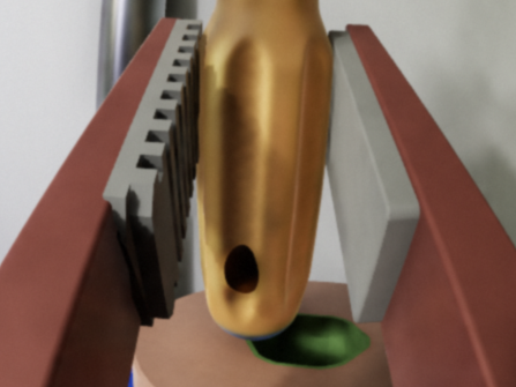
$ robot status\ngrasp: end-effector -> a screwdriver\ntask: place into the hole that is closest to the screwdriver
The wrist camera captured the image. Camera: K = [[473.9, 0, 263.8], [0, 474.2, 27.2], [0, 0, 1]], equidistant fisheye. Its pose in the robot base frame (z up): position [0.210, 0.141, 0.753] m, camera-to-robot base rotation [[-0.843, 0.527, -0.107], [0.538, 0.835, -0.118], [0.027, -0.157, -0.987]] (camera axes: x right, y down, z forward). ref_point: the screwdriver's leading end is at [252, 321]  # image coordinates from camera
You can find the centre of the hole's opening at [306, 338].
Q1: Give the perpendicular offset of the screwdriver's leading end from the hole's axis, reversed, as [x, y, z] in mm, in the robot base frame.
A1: [-8.3, 5.7, 3.4]
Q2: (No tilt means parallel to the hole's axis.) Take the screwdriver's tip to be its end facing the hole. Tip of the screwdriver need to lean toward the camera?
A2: Yes
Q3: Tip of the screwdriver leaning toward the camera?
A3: No
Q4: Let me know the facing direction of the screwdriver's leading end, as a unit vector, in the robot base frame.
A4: [0.55, 0.79, -0.29]
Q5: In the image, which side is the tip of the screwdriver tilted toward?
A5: Left
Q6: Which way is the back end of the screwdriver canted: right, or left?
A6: It's canted right.
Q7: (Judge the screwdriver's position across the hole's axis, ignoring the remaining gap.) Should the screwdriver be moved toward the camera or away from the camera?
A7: toward the camera
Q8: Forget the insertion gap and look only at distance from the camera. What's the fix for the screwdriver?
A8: Move it toward the camera.
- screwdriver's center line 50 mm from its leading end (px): [264, 69]
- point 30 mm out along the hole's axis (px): [314, 187]
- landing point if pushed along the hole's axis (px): [252, 330]
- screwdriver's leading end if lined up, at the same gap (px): [307, 329]
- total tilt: 17°
